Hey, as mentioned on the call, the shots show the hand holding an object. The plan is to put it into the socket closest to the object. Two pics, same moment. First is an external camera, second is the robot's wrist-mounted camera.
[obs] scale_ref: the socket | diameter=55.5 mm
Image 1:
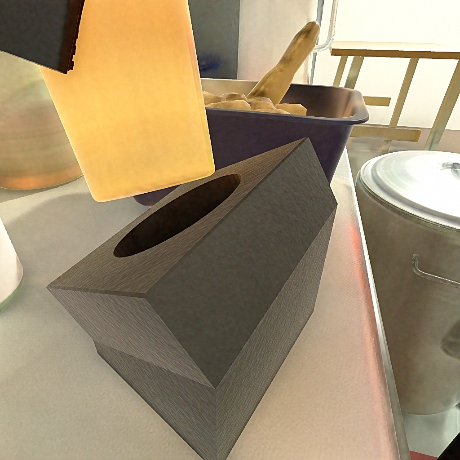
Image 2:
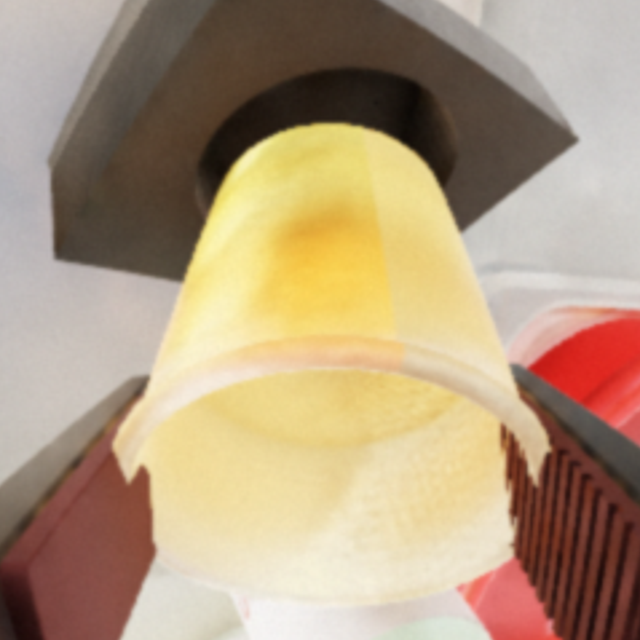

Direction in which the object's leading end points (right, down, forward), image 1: [0.24, 0.96, 0.15]
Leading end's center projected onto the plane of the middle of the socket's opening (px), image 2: (317,183)
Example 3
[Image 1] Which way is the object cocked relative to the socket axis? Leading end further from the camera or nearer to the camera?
Nearer
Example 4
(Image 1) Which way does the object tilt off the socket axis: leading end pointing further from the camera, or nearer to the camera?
Nearer
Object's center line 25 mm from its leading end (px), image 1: (139,121)
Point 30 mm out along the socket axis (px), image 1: (131,140)
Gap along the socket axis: 11.0 mm
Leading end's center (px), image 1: (157,188)
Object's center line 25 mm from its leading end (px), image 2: (331,294)
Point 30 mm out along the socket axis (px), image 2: (369,279)
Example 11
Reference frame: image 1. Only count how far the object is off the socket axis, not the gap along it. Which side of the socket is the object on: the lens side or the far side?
the far side
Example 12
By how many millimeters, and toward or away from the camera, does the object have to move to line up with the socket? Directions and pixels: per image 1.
3.3 mm toward the camera.
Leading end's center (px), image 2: (330,218)
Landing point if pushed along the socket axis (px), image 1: (173,212)
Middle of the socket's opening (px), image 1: (177,211)
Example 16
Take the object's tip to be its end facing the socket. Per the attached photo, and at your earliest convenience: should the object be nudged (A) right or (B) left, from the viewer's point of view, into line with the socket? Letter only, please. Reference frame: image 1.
A
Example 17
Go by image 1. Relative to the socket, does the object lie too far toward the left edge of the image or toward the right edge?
It lies too far toward the left edge.
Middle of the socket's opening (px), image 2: (330,173)
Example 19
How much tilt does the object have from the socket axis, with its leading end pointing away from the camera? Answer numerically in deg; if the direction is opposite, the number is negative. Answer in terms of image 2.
17
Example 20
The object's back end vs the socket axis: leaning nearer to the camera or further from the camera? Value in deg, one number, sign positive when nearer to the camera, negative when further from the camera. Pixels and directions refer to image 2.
17
